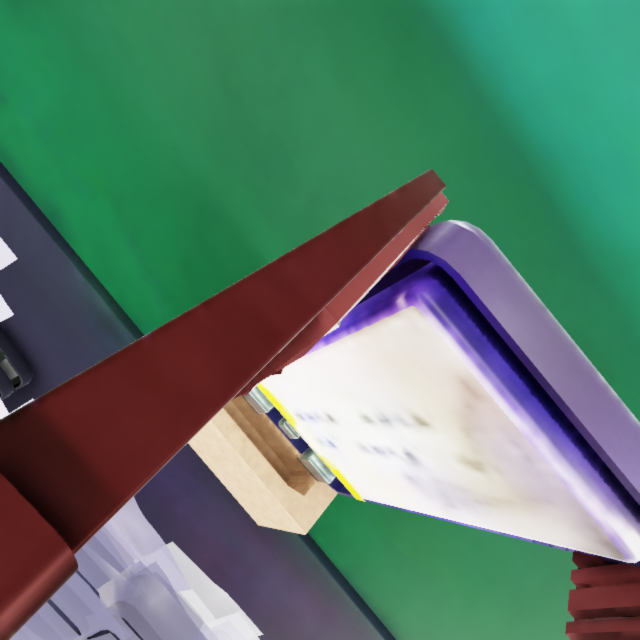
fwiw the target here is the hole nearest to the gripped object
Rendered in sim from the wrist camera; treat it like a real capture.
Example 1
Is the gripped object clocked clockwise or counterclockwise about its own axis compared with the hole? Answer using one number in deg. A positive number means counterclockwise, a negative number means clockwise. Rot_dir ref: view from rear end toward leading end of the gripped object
0.7

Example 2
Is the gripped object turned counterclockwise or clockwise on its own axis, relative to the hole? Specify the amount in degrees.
0.7° counterclockwise

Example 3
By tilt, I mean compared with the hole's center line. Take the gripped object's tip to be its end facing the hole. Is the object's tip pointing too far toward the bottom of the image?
No

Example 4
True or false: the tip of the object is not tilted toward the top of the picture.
False

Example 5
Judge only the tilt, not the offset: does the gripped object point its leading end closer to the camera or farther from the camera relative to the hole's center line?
Farther

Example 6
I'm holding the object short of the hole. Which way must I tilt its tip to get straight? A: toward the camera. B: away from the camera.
A
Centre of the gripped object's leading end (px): x=287, y=426
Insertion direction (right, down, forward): [-0.50, 0.26, 0.82]
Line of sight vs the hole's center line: 24.3°
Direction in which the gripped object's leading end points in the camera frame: [-0.36, 0.22, 0.91]
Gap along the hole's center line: 24.3 mm
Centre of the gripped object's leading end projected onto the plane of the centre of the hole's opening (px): x=262, y=430
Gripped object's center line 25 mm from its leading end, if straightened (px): x=319, y=420
